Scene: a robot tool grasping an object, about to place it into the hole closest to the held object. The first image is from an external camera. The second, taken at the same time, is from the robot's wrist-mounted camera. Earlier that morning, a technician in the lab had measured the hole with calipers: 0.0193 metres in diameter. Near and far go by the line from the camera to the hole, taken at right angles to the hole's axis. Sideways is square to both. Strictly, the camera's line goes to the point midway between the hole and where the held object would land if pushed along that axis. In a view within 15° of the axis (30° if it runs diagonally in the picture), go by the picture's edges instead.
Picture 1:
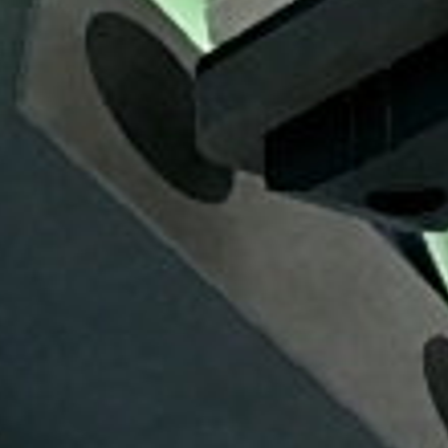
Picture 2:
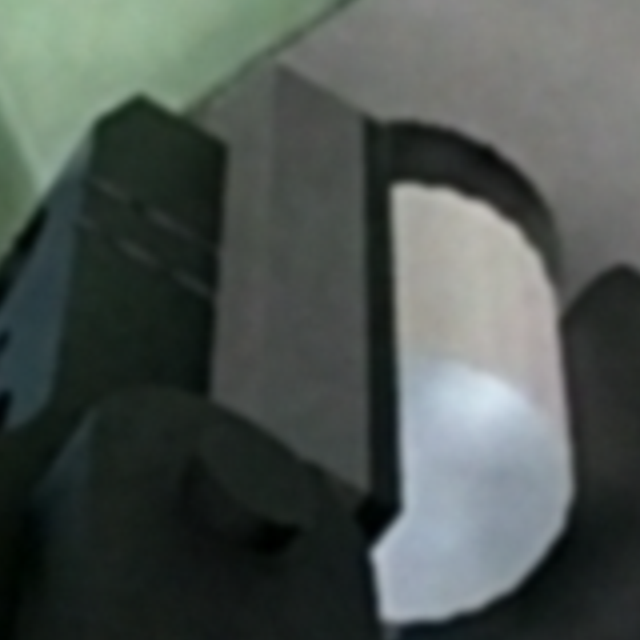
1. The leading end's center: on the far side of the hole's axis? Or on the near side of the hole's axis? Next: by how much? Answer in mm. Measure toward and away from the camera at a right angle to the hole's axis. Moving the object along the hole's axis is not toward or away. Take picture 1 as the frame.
far side, 0.5 mm
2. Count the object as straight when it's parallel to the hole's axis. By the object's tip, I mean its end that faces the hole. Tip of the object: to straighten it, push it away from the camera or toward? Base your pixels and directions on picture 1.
Toward
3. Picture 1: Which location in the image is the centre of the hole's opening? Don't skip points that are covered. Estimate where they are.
(163, 108)
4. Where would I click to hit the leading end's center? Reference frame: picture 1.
(280, 43)
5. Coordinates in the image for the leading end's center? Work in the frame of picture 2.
(402, 314)
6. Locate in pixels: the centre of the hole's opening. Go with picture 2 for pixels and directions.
(398, 292)
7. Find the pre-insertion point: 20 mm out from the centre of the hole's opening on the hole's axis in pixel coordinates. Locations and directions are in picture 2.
(397, 348)
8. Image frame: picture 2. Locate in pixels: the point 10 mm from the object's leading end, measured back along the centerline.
(404, 420)
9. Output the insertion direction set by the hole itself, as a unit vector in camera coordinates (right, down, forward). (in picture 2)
[0.00, -0.11, 0.99]
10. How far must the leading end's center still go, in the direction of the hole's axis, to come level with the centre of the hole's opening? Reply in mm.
12.3 mm
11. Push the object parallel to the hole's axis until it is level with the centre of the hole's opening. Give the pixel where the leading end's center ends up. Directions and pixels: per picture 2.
(402, 282)
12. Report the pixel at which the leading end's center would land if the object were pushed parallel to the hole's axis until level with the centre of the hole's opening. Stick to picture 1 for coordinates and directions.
(167, 109)
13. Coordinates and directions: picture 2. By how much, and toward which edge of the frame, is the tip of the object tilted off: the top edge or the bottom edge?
23° toward the top edge
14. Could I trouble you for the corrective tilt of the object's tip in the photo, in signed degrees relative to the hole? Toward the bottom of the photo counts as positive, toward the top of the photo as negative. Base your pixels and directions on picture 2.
+23°
